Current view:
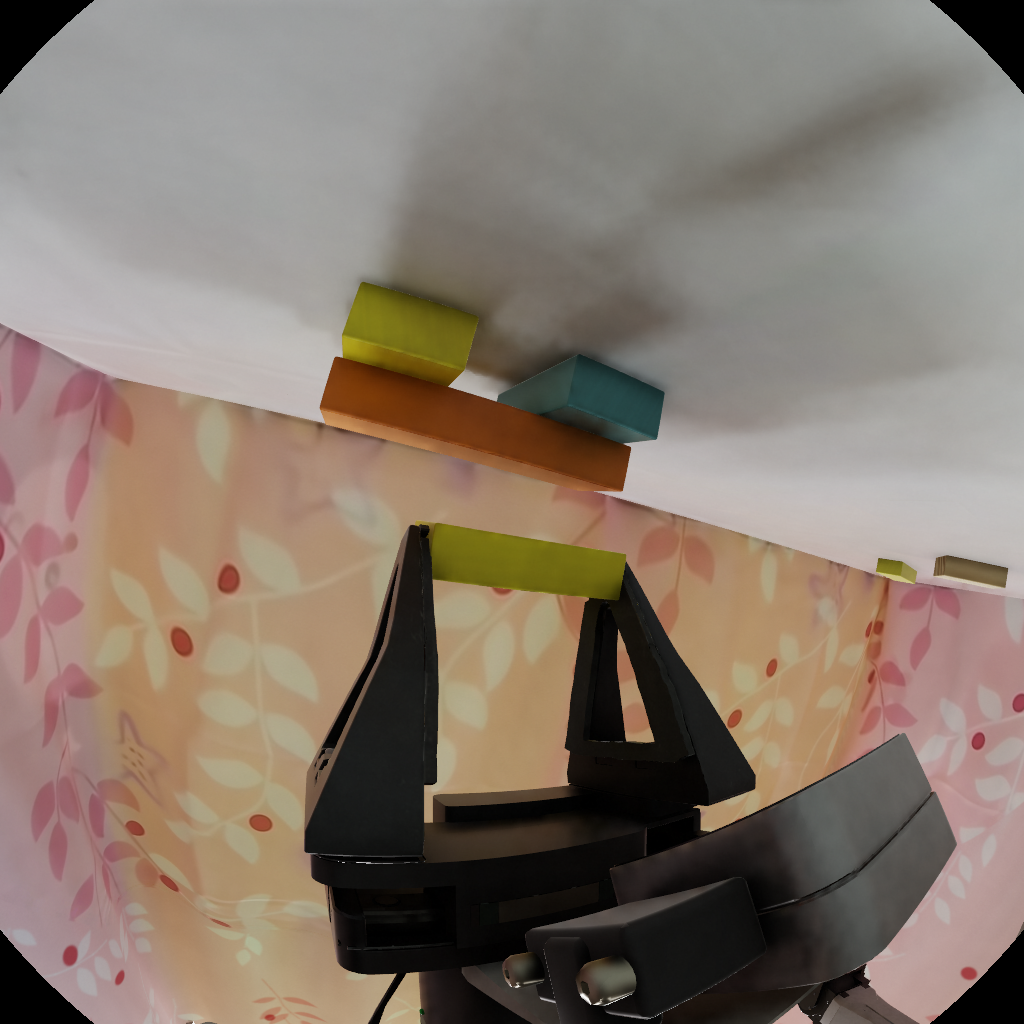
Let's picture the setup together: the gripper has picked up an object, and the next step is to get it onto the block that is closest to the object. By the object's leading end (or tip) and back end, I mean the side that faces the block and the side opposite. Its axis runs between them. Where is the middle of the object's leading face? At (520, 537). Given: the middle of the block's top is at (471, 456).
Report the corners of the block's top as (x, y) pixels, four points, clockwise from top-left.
(319, 409), (623, 492), (577, 491), (325, 424)

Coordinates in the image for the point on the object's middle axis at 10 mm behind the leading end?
(514, 569)

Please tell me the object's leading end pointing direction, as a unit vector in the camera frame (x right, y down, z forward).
[0.16, -0.99, 0.06]

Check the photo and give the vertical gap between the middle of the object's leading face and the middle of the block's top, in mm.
19.9 mm

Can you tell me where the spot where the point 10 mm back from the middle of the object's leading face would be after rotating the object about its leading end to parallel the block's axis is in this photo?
(512, 569)

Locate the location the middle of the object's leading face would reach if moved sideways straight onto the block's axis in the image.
(455, 522)

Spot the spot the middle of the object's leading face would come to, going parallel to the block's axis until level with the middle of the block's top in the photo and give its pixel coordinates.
(534, 472)

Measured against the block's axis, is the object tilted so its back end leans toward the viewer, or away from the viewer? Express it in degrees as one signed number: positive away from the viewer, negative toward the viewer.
-2

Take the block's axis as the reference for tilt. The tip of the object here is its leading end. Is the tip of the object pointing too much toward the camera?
No

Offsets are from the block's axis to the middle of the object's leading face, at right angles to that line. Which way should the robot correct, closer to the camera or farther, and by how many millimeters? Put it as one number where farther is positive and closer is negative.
-4.5 mm

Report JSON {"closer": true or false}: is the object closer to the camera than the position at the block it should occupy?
{"closer": false}

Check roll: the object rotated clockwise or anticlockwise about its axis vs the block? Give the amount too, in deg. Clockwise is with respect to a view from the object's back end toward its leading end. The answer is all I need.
Clockwise, 1°

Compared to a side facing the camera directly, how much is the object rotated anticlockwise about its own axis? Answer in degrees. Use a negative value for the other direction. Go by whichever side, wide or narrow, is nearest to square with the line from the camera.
-23

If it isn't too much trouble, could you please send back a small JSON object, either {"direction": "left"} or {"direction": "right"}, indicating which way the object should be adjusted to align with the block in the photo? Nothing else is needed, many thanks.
{"direction": "left"}

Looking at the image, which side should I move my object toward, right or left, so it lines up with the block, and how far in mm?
Left, 19.5 mm

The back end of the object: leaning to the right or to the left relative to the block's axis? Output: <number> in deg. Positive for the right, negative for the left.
3

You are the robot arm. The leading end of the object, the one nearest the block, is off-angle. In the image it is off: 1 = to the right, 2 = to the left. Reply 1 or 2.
2

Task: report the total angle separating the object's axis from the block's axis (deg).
4°
